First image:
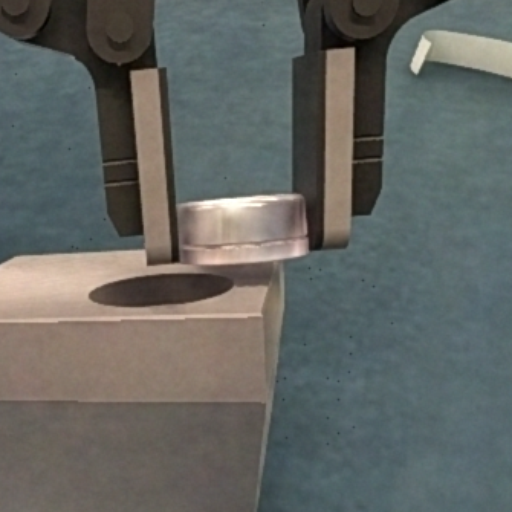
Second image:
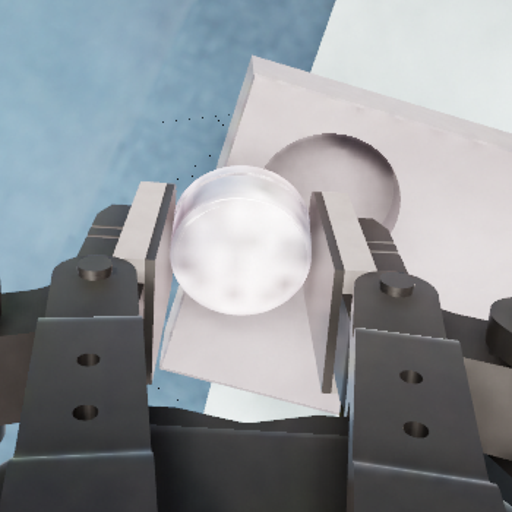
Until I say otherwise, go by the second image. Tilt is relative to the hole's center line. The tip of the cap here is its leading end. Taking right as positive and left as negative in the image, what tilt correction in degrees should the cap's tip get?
-2°

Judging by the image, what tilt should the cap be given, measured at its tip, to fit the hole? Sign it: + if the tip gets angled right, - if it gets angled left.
-2°

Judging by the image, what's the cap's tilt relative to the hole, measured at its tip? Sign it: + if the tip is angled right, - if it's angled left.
2°

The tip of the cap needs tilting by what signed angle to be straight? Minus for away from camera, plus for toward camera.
-5°

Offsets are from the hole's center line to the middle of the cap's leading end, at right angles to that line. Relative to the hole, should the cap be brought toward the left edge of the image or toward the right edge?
It should be brought toward the right edge.

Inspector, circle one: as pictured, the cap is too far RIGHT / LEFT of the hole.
Left

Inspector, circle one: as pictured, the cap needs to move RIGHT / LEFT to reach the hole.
Right
